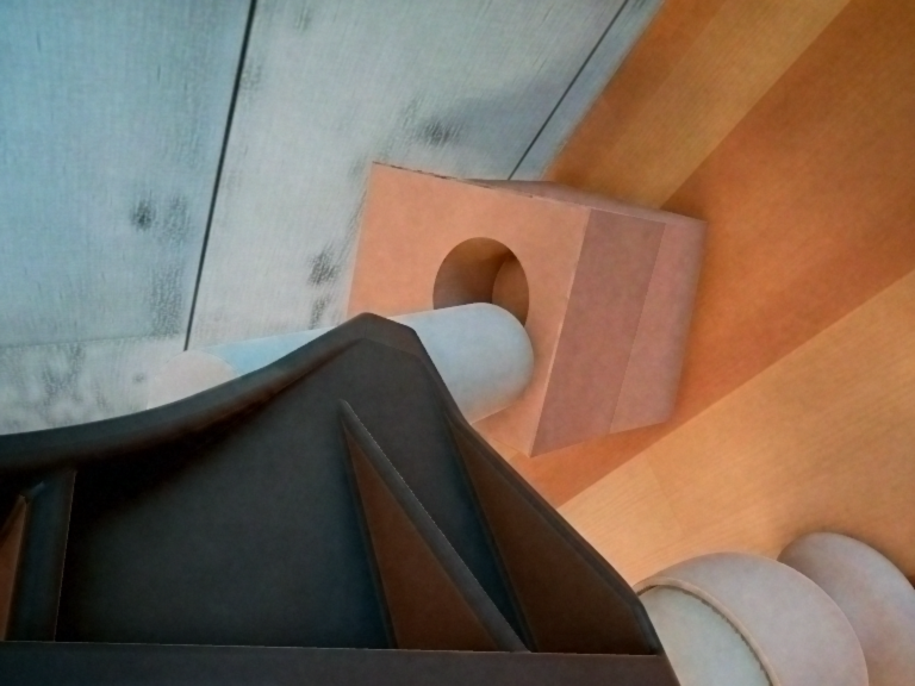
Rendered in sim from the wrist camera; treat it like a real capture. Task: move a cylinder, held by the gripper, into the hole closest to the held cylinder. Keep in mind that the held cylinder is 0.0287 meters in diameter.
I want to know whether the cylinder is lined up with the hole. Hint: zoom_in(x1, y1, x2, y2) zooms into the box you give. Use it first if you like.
zoom_in(280, 200, 640, 560)
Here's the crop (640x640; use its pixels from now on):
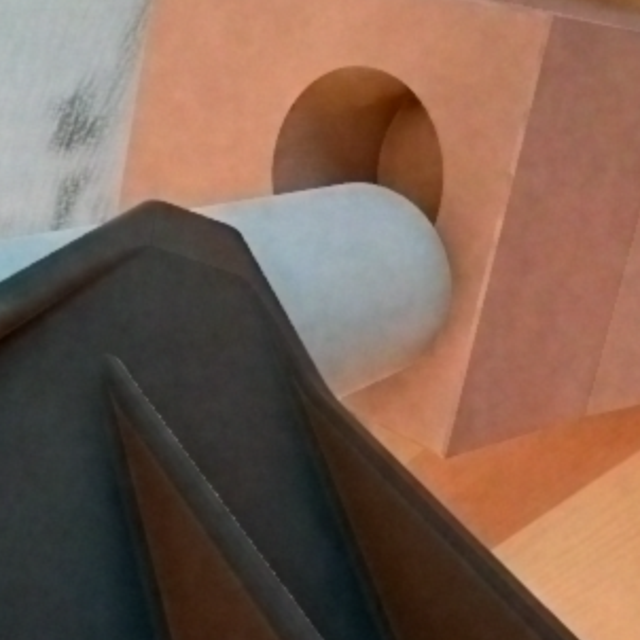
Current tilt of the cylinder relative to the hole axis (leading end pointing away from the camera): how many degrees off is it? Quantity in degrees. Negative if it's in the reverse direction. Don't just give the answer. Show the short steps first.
If it were straight, the cylinder would be seen about 39° from end-on
It's seen about 30° from end-on
Its tail end leans 39 - 30 = 9° nearer to the camera, so its leading end points further from the camera
So: 9
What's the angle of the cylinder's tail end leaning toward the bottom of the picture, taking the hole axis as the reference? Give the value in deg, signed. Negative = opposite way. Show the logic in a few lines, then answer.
Leading end at (363, 279)
20 mm back along its center line: (291, 301)
If it were straight, that would be at (270, 289)
The difference has a component of 12.7 px toward the bottom of the picture
At about 7.44 px/mm, that's 12.7 / 7.44 = 1.7 mm
Its tail end leans asin(1.7 / 20) = 5° that way, so its leading end points toward the top of the picture
So: 5
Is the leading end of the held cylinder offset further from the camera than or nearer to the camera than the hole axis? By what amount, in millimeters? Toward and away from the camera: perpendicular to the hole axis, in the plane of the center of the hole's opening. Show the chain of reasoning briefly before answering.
Leading end at (363, 279), hole at (352, 176)
Gap along the axis ≈ 2.8 mm
Pushed straight in, it lands at (374, 278)
Its miss has a component of 17.0 px nearer to the camera
Scale that way ≈ 5.23 px/mm
Offset = 17.0 / 5.23 = 3.3 mm
So: 3.3 mm nearer
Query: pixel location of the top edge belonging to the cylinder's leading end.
(353, 182)
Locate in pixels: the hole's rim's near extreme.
(443, 168)
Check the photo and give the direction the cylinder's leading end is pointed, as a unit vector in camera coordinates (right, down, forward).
[0.51, -0.13, 0.85]
